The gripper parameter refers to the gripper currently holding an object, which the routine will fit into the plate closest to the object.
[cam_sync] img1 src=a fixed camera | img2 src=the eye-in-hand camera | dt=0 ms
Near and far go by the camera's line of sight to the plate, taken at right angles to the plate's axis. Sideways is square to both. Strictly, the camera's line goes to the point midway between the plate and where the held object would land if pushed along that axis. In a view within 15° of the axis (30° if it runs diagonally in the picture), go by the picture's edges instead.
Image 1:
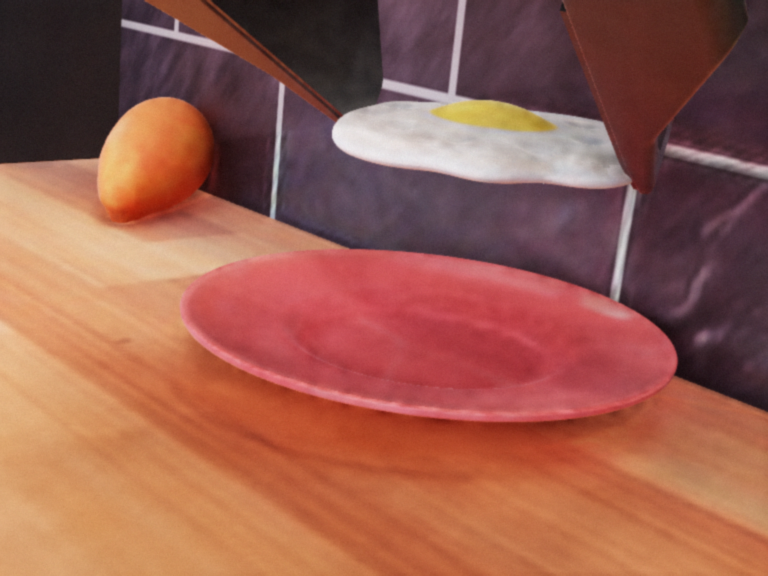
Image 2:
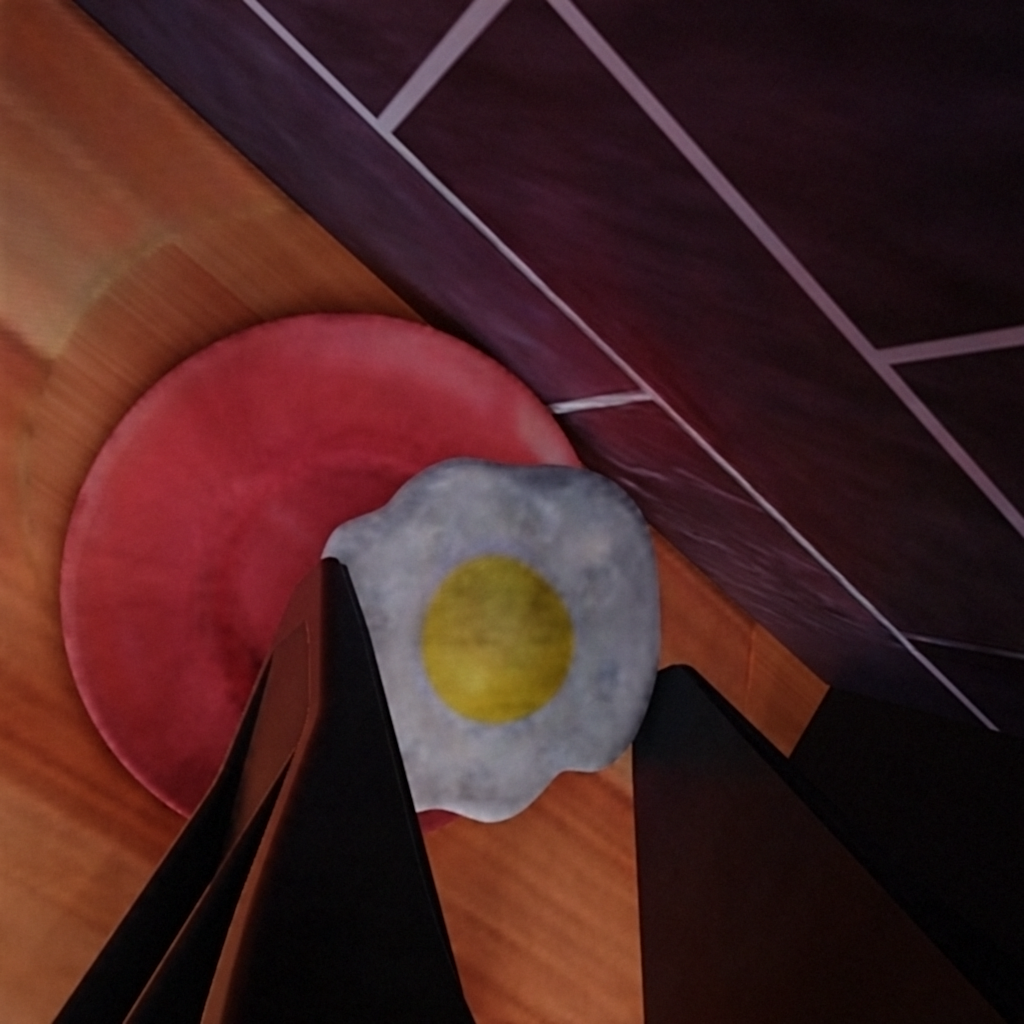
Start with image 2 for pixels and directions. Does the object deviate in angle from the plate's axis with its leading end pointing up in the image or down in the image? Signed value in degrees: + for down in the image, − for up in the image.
-1
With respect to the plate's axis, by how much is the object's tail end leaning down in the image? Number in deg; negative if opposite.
1
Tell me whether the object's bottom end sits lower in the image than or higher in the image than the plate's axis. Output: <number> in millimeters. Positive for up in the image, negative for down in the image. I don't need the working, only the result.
0
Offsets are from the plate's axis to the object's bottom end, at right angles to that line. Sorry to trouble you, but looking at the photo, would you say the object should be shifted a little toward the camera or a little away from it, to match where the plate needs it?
toward
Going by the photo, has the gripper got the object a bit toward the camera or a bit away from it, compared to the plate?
A bit away from the camera, 8 mm.
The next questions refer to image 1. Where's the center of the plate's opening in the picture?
(431, 319)
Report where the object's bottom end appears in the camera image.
(490, 155)
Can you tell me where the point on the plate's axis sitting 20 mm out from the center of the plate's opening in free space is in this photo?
(443, 220)
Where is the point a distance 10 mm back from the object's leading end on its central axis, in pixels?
(497, 101)
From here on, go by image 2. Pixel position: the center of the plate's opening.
(369, 589)
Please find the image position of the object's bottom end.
(484, 634)
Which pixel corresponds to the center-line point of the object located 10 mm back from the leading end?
(512, 646)
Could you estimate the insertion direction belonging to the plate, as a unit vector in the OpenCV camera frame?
[-0.41, -0.03, 0.91]
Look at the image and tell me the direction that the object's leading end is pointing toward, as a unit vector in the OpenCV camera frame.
[-0.41, -0.05, 0.91]
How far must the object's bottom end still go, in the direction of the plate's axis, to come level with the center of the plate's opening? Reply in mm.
34 mm
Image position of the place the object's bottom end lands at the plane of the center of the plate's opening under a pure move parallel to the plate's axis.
(410, 606)
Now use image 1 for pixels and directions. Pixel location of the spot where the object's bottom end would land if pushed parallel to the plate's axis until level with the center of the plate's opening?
(468, 330)
